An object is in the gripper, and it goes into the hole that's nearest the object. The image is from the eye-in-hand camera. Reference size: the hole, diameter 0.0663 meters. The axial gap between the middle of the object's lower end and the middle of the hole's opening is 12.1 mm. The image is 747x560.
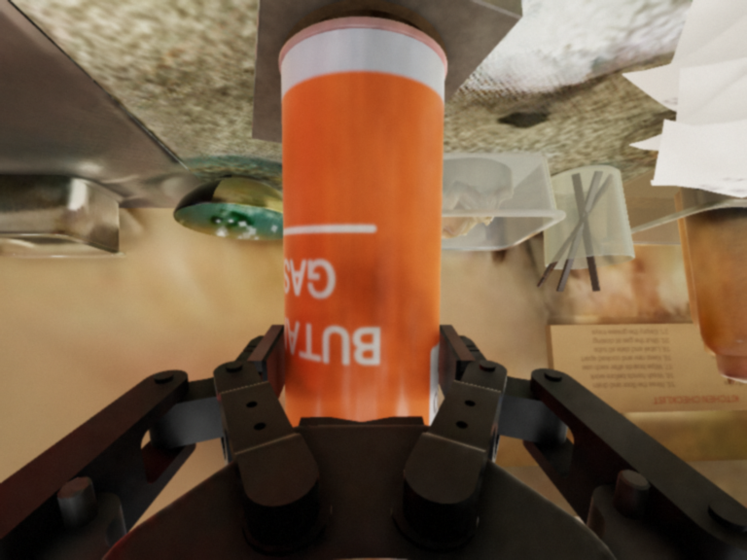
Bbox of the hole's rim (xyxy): [289, 9, 438, 119]
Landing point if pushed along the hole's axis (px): x=363, y=43
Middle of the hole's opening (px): x=364, y=75
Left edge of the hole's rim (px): x=291, y=75
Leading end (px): x=363, y=70

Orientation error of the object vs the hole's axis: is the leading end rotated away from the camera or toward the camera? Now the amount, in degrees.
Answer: Toward, 12°

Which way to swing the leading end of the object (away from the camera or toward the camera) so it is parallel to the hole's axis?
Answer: Away
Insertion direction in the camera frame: [-0.01, -0.99, 0.14]
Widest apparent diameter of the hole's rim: 149 px
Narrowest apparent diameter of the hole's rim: 110 px
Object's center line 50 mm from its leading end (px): x=363, y=197
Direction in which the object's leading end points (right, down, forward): [0.01, -1.00, -0.07]

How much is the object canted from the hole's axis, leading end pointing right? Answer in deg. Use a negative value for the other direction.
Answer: 1

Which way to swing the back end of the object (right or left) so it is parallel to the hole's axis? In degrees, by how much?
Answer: Right, 1°

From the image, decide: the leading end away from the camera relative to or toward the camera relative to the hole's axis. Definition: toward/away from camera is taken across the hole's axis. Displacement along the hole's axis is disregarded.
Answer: Toward

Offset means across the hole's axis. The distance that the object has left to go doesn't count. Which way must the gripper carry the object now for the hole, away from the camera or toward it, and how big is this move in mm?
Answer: Away from the camera, 17.9 mm.
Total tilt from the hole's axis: 12°
